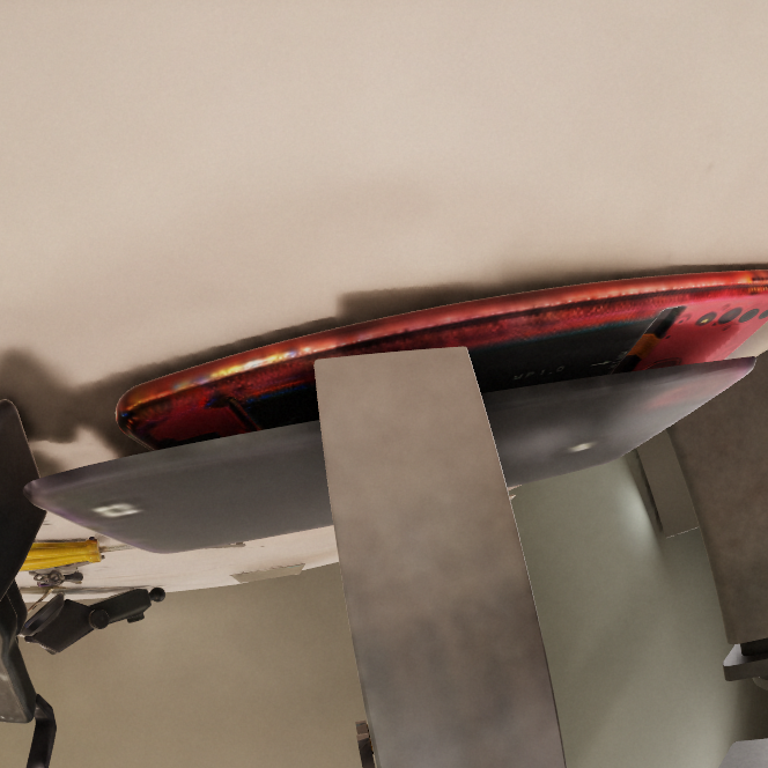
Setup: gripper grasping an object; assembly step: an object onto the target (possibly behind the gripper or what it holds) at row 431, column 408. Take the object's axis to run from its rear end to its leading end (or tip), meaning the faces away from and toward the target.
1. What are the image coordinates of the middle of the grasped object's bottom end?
(421, 471)
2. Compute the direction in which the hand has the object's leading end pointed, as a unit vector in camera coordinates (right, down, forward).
[-0.23, -0.92, 0.31]
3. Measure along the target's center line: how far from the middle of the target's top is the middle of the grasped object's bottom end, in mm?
9.6 mm
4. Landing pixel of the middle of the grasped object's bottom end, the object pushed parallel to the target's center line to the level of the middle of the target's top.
(411, 435)
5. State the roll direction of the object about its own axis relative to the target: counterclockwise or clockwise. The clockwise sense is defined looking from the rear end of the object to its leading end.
clockwise
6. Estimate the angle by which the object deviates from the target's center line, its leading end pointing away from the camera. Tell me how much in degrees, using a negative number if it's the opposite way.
0
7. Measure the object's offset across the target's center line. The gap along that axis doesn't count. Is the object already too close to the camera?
No
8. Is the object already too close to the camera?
No
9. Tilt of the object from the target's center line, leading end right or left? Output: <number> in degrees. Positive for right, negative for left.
0
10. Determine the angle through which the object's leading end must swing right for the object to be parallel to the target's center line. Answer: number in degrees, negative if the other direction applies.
0
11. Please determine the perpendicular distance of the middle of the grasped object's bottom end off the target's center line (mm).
3.2 mm
